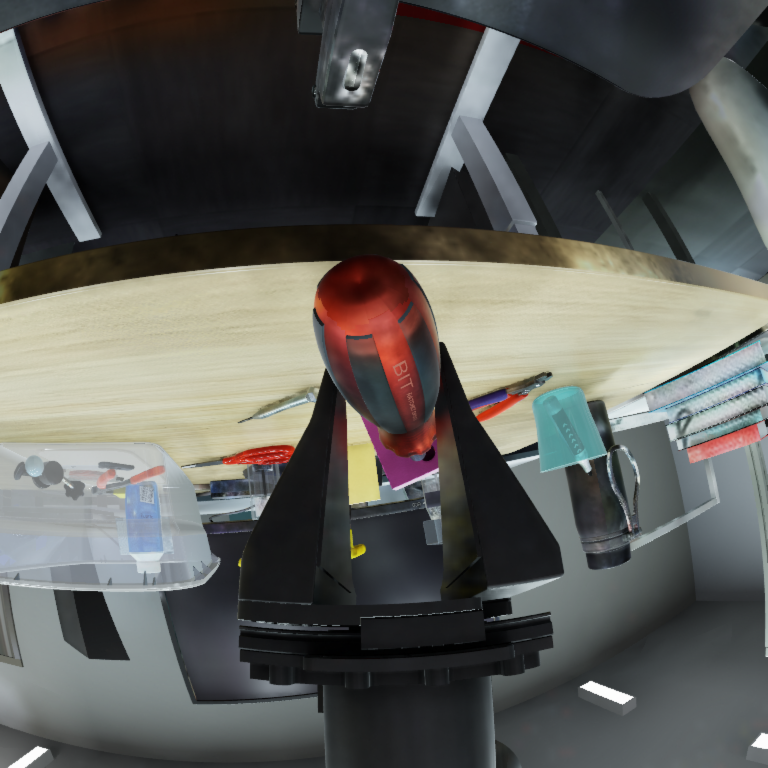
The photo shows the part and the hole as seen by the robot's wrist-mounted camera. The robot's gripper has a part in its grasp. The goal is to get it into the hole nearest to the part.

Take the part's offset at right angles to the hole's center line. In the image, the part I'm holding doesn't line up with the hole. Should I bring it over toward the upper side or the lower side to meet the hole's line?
upper
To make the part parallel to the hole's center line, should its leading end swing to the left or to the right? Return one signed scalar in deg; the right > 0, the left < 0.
0
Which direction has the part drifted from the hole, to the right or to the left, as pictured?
It has drifted to the left.
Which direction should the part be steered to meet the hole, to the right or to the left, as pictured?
It should be steered to the right.
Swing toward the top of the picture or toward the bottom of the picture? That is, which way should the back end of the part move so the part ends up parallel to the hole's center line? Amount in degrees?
Down, 5°
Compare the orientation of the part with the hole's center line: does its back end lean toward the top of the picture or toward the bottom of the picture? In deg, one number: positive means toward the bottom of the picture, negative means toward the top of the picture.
-5
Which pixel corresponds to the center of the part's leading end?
(417, 452)
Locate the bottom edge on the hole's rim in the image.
(426, 461)
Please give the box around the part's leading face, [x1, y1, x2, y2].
[408, 444, 425, 461]
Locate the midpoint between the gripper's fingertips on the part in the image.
(391, 355)
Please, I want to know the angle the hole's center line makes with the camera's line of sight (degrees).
8°
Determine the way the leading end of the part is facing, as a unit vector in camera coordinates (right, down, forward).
[0.15, 0.39, 0.91]
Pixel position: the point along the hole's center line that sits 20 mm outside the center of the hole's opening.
(424, 447)
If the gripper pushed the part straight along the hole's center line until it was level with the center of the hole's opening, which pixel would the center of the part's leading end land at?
(418, 455)
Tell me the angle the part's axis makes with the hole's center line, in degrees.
5°
